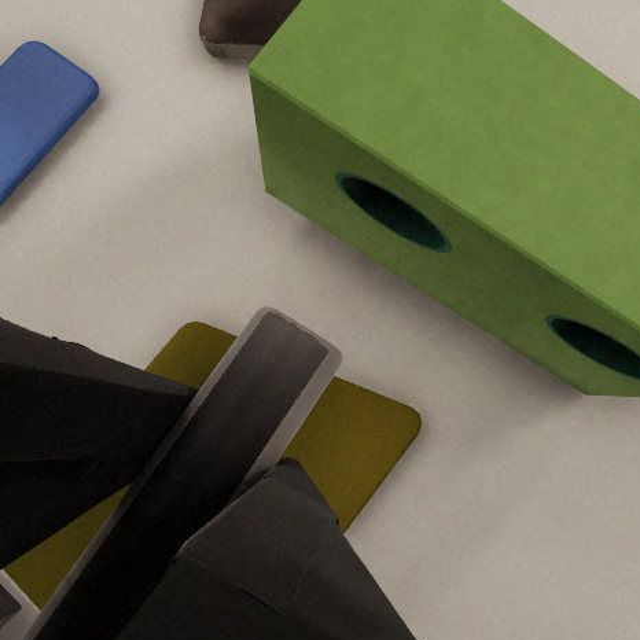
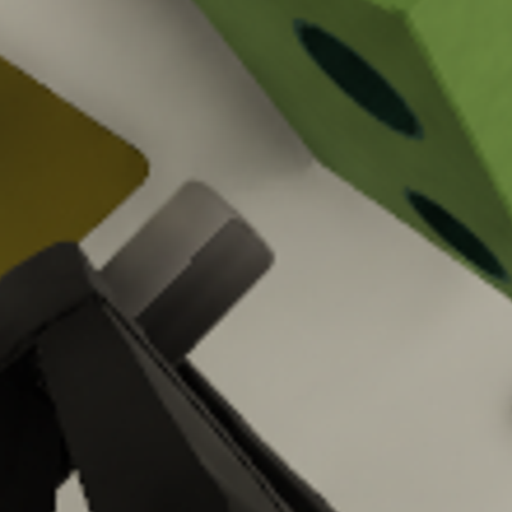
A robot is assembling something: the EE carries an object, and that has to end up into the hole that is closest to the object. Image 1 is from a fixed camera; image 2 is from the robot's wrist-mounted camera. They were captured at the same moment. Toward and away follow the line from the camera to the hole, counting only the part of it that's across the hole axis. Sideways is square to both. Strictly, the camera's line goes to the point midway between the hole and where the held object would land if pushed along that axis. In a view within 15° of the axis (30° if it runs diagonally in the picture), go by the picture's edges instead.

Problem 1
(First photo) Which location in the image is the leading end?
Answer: (305, 328)
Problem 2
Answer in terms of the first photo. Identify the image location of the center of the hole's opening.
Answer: (393, 214)
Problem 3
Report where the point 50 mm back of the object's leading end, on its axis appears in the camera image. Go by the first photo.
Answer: (101, 624)
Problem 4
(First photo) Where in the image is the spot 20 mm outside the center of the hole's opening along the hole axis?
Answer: (328, 310)
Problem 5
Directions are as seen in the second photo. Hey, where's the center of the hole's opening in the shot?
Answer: (357, 80)
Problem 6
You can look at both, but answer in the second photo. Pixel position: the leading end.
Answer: (237, 214)
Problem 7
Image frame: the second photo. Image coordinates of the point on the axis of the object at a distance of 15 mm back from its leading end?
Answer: (157, 297)
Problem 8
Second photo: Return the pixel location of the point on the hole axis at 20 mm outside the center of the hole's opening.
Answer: (258, 188)
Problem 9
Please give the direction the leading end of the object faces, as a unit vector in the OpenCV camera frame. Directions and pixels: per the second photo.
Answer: [0.69, -0.72, 0.04]
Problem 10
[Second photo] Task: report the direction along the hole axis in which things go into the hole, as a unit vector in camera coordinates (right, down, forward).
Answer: [0.67, -0.74, 0.05]
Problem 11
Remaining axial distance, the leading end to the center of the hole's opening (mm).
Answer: 24.6 mm
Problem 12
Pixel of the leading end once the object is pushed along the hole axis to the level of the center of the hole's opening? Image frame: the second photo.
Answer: (360, 79)
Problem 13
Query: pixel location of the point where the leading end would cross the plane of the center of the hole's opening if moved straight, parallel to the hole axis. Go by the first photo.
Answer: (387, 207)
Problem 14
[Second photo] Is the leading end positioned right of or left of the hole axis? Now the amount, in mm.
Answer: Right, 0.2 mm
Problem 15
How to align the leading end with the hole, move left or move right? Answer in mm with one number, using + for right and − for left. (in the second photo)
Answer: -0.2
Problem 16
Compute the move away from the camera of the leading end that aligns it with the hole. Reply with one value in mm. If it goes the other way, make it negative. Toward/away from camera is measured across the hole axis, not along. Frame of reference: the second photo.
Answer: 2.1
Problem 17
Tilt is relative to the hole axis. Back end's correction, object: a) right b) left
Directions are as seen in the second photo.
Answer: a
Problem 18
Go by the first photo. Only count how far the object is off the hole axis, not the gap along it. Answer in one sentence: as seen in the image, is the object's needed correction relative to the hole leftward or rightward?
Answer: Its needed correction is rightward.
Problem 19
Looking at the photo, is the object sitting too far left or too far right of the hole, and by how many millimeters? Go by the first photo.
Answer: Too far left, 1.4 mm
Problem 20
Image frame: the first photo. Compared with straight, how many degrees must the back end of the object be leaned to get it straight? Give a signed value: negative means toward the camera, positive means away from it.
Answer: -2°
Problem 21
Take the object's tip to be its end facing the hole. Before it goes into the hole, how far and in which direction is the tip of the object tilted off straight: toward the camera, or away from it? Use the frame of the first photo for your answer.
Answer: 2° toward the camera
